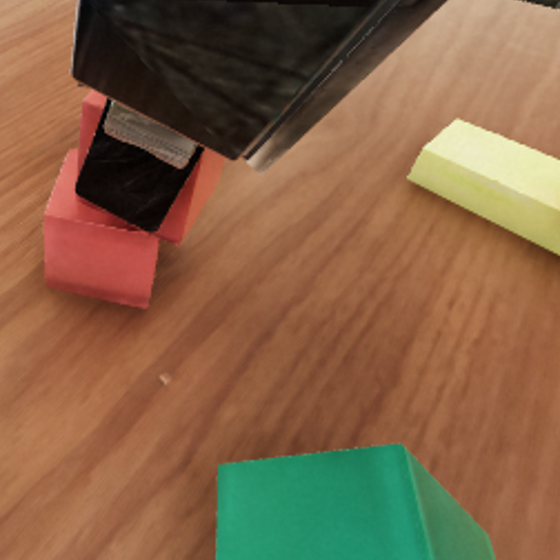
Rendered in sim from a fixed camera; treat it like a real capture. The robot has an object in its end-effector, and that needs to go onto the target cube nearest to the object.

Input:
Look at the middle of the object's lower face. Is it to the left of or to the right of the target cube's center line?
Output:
right
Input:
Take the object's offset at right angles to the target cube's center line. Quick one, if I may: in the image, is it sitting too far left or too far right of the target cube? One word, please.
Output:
right
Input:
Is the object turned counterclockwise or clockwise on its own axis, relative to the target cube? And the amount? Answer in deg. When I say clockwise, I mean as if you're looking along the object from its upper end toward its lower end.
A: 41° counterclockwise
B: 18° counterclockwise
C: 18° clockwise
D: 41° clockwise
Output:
C
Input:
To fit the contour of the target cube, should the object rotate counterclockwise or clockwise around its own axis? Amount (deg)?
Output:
18° counterclockwise
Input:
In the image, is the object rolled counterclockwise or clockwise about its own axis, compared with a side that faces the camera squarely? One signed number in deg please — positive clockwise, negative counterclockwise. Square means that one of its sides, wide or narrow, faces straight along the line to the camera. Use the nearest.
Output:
17
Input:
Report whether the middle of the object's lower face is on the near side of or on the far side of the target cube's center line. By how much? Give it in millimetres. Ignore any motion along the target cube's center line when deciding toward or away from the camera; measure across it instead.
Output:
0.1 mm to the near side
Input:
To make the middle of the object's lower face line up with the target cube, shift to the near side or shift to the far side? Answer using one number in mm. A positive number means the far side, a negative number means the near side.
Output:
0.1
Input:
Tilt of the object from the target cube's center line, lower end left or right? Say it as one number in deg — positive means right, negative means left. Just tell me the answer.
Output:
-2
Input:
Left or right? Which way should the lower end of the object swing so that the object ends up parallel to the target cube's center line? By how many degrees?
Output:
2° right
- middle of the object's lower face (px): (148, 191)
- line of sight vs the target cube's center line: 49°
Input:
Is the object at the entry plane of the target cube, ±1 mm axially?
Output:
yes
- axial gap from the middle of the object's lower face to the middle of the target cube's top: 0.7 mm
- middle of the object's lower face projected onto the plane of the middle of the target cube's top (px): (148, 192)
